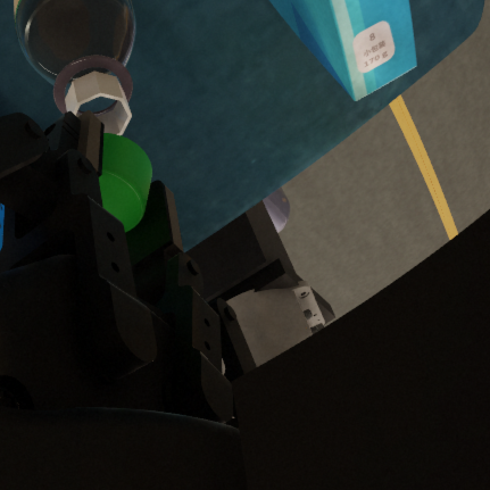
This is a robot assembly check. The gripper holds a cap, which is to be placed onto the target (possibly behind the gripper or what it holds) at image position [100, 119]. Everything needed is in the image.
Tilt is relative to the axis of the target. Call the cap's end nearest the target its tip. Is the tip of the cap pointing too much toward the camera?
No
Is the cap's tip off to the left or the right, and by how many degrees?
The right, 19°
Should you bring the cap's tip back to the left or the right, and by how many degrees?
The left, 19°
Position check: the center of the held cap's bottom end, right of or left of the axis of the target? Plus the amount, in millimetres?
1.5 mm left
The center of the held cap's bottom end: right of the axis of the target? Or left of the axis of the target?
Left
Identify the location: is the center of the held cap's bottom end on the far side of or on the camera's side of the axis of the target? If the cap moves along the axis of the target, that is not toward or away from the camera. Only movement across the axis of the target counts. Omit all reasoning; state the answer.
Camera's side
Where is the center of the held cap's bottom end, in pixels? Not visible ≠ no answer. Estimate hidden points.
(108, 168)
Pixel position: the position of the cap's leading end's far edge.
(115, 201)
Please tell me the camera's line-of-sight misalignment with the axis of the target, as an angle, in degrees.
38
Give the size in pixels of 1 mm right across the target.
2.5
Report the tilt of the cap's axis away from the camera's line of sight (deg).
40
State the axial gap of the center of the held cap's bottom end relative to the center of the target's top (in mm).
32.1
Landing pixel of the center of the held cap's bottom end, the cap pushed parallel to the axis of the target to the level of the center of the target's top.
(95, 114)
